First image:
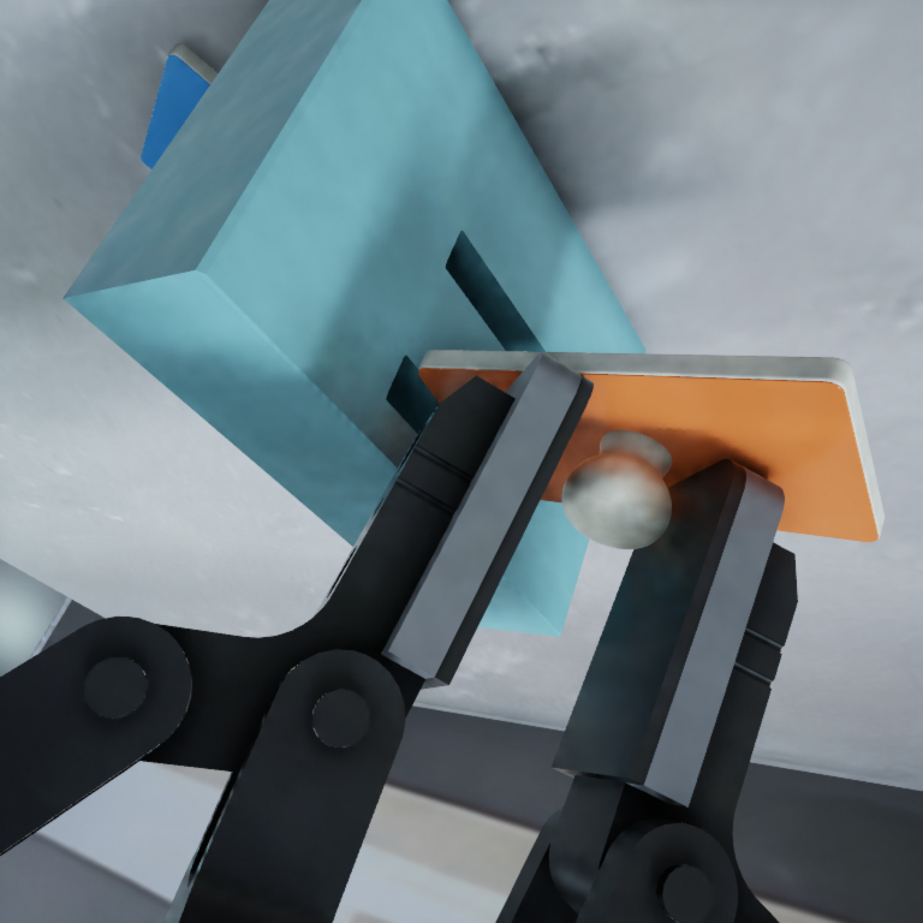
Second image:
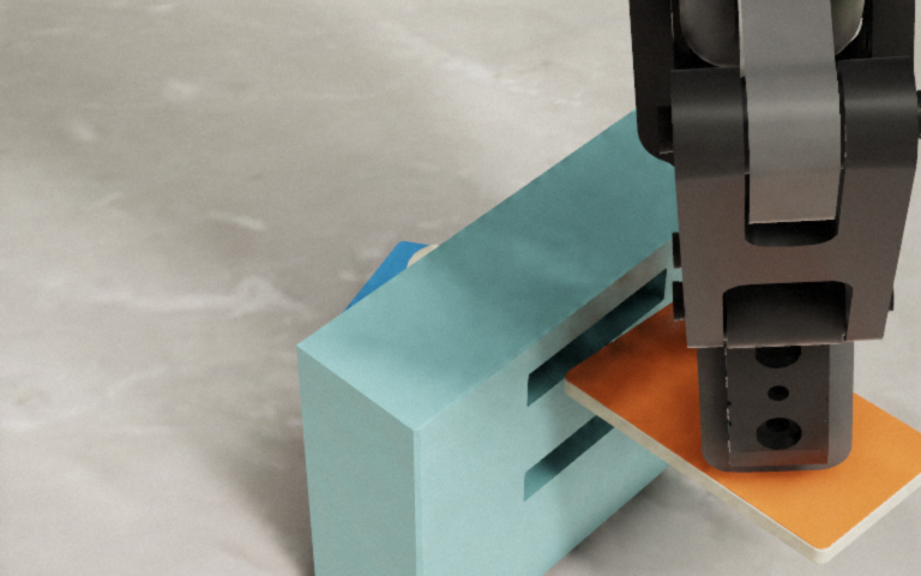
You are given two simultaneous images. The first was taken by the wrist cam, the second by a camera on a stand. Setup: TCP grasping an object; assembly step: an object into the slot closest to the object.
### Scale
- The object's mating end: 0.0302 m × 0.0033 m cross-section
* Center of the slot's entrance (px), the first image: (459, 449)
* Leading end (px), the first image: (467, 427)
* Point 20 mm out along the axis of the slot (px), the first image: (581, 446)
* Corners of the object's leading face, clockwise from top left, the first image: (422, 348), (514, 478), (506, 496), (412, 368)
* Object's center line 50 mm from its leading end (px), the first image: (836, 457)
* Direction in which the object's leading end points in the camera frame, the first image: [-0.81, -0.09, 0.58]
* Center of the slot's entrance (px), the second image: (598, 336)
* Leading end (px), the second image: (625, 339)
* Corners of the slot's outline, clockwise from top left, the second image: (528, 375), (667, 267), (663, 299), (526, 407)
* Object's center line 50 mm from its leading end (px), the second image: (869, 496)
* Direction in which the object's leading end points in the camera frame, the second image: [-0.68, -0.45, 0.58]
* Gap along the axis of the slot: 2.9 mm
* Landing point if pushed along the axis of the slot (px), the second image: (611, 330)
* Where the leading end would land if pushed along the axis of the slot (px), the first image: (450, 428)
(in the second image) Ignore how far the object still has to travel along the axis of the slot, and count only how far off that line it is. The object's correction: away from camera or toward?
Toward the camera.
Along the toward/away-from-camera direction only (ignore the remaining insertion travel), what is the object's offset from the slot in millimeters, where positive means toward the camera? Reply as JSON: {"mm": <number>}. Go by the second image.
{"mm": -3.1}
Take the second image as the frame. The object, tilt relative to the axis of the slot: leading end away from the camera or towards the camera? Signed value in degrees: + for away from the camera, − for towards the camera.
6
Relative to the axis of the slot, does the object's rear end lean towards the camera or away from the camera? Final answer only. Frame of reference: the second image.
Towards
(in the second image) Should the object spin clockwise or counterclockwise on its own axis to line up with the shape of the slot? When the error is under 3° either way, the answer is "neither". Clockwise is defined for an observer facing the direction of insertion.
neither
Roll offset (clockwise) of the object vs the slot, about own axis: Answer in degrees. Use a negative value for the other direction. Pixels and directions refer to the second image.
2
